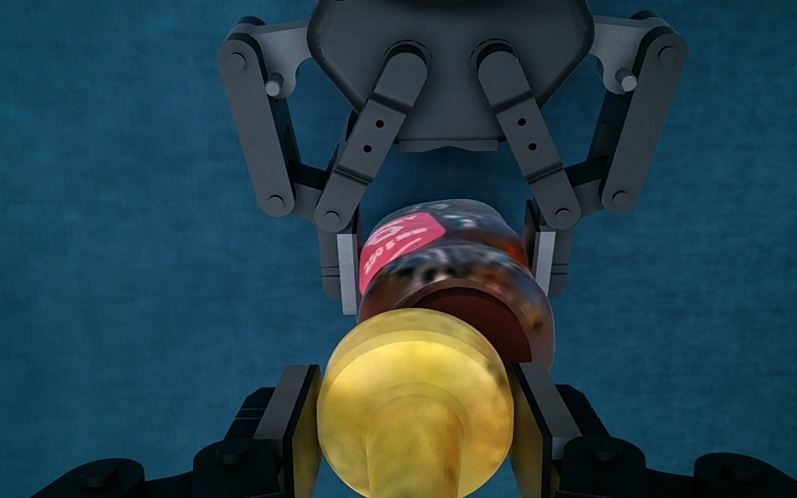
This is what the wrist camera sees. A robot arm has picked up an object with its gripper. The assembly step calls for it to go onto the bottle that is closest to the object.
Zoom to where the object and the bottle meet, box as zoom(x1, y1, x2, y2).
zoom(130, 28, 600, 498)
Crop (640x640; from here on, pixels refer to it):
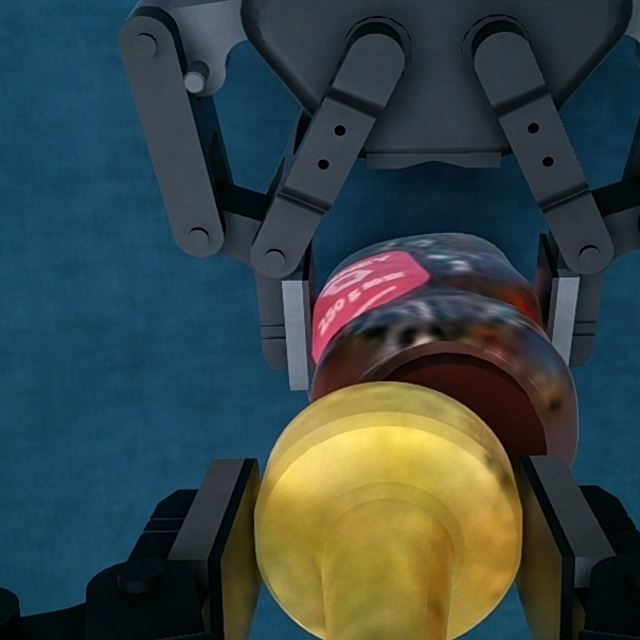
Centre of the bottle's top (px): (452, 456)
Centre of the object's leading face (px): (387, 497)
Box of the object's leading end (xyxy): [263, 378, 514, 608]
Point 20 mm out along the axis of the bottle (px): (462, 497)
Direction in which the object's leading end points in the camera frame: [0.02, -0.26, 0.96]

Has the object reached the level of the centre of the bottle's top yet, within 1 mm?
No
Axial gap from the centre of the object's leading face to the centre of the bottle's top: 27 mm
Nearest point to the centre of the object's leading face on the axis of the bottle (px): (466, 513)
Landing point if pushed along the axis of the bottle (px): (384, 442)

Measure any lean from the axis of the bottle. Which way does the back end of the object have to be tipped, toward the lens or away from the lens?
Toward the lens

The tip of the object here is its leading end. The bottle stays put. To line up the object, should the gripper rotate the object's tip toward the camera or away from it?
Rotate the tip 4° away from the camera.

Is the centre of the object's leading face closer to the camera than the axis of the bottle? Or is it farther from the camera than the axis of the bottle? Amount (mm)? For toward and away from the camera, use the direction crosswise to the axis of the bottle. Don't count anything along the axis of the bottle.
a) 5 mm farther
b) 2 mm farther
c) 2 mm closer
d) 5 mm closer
d

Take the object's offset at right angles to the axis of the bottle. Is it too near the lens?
Yes
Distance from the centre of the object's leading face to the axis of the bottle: 13 mm
